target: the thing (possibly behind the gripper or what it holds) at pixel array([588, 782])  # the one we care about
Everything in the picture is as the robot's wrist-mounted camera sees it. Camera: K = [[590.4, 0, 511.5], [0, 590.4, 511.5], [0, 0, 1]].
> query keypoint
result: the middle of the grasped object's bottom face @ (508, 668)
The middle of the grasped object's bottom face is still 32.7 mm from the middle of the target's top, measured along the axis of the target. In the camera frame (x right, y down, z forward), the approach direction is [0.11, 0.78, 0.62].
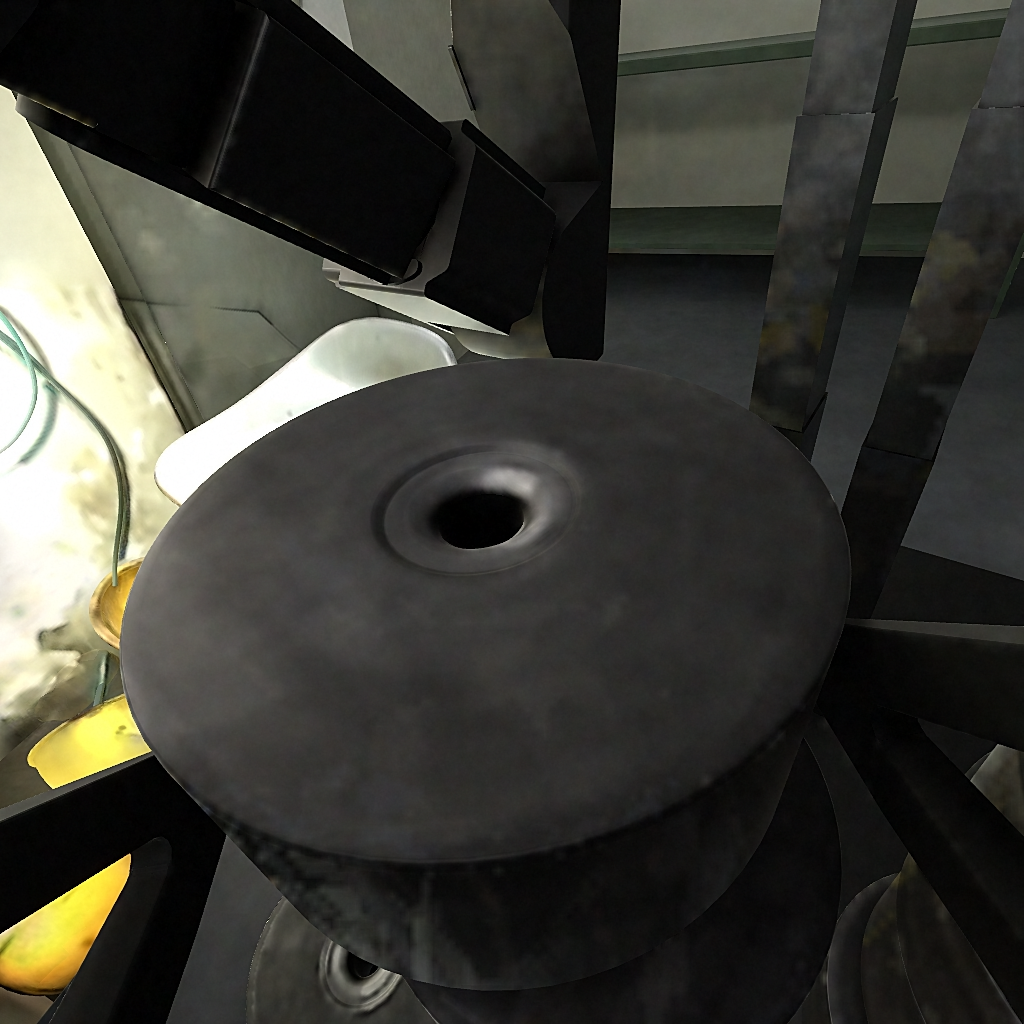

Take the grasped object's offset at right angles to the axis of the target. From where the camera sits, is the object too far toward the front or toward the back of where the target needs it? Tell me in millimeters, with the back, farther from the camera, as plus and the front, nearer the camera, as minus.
+7.0 mm
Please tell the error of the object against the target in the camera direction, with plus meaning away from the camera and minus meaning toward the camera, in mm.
+7.0 mm
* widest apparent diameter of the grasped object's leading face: 548 px
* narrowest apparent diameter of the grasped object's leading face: 477 px
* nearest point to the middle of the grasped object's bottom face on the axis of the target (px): (584, 692)
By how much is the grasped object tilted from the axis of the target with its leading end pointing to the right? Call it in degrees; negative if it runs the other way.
0
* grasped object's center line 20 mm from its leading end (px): (494, 596)
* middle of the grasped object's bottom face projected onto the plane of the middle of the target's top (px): (524, 758)
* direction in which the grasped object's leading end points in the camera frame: [0.11, 0.77, 0.62]
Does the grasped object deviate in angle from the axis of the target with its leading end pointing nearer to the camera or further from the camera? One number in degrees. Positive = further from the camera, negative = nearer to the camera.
0
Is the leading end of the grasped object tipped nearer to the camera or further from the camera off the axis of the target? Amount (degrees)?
0 degrees
